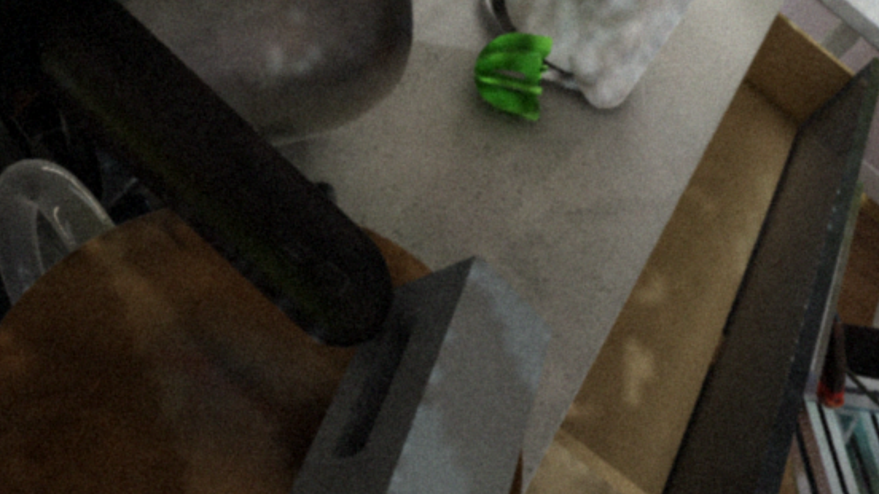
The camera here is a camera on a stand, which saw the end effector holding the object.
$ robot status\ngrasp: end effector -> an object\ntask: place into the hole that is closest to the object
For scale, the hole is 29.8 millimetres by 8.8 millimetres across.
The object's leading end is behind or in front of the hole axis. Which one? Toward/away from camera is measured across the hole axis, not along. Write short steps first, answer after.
Leading end at [382, 322], hole at [377, 383]
Gap along the axis ≈ 1.0 mm
Pushed straight in, it lands at [385, 325]
Its miss has a component of 30.5 px away from the viewer
Scale that way ≈ 2.38 px/mm
Offset = 30.5 / 2.38 = 12.8 mm
Final answer: behind
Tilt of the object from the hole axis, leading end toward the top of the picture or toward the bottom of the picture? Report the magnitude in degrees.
down, 2°
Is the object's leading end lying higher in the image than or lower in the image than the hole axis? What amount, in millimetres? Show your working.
Leading end at [382, 322], hole at [377, 383]
Gap along the axis ≈ 1.0 mm
Pushed straight in, it lands at [385, 325]
Its miss has a component of 49.2 px toward the top of the picture
Scale that way ≈ 5.52 px/mm
Offset = 49.2 / 5.52 = 8.9 mm
Final answer: higher, 8.9 mm
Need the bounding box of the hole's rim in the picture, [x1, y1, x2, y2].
[329, 312, 421, 461]
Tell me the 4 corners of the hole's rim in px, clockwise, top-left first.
[389, 323], [421, 312], [362, 454], [329, 461]
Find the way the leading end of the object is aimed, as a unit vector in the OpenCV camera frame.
[0.58, 0.65, 0.49]
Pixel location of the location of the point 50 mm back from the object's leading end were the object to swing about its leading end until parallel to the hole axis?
[168, 138]
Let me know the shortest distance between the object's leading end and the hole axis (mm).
15.6 mm
